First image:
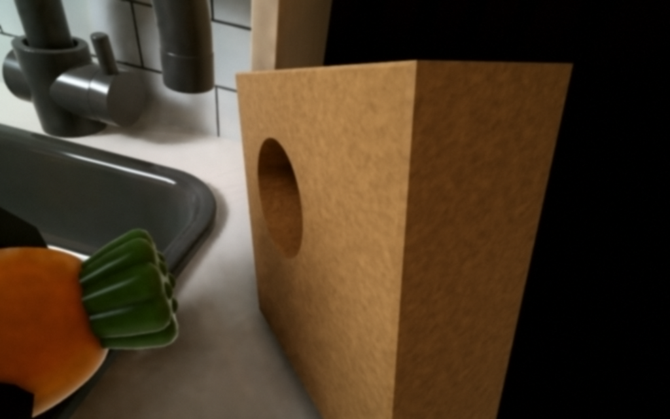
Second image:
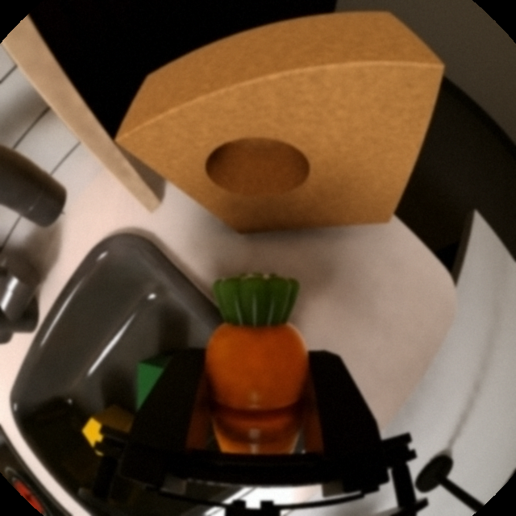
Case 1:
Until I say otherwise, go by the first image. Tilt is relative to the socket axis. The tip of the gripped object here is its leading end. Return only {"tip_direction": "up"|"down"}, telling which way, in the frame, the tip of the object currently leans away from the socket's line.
{"tip_direction": "up"}
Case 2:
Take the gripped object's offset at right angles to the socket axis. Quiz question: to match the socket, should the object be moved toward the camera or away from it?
Toward it
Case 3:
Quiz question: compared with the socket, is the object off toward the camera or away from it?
Away from it
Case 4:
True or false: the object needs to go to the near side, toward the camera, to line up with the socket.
True
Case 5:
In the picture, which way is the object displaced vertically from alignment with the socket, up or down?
Down
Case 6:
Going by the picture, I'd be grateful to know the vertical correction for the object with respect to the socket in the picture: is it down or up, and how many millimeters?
Up, 15.1 mm
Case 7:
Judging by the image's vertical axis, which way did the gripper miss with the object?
Down
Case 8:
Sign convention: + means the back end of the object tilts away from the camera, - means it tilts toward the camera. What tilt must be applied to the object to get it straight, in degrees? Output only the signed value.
-2
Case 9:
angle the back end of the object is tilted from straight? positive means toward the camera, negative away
-2°
